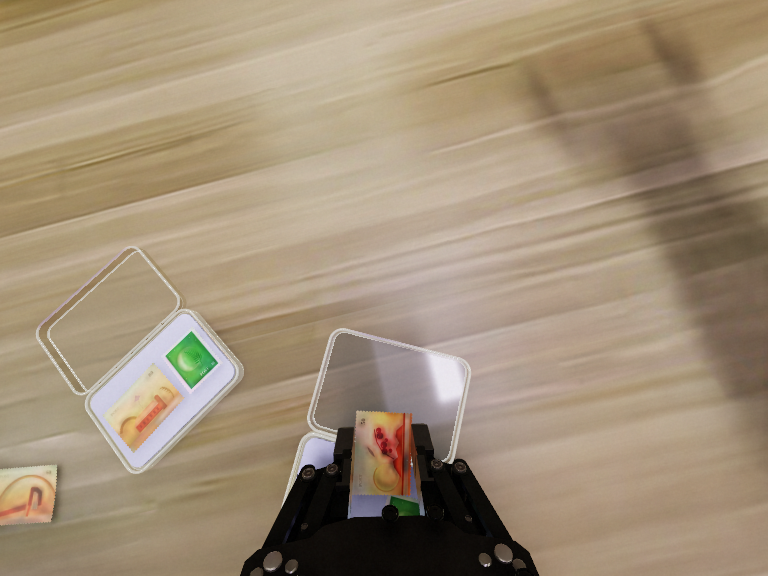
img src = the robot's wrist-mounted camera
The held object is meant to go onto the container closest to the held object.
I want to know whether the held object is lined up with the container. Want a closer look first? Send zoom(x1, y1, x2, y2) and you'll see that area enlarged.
zoom(290, 126, 740, 576)
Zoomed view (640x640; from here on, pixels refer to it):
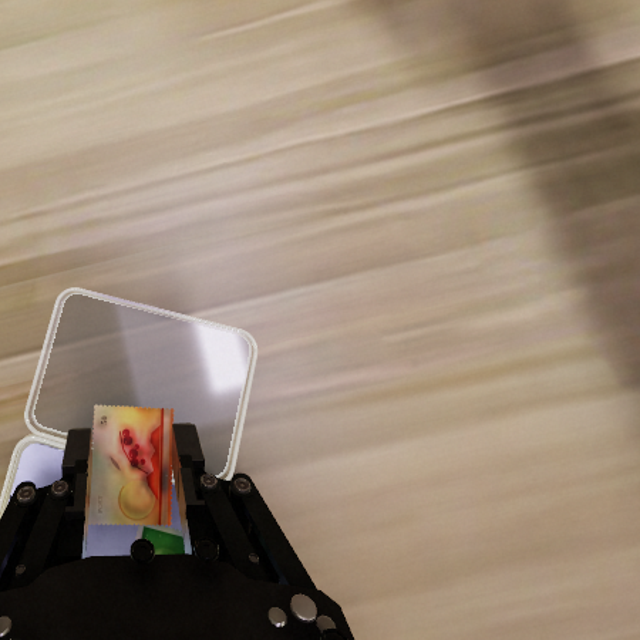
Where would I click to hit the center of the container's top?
(121, 460)
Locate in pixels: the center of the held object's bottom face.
(131, 463)
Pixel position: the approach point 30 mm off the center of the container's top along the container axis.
(111, 487)
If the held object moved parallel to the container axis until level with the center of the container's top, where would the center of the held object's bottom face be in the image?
(132, 461)
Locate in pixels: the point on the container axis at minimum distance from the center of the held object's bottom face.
(120, 462)
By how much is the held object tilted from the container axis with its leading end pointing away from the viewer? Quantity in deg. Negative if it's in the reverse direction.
3
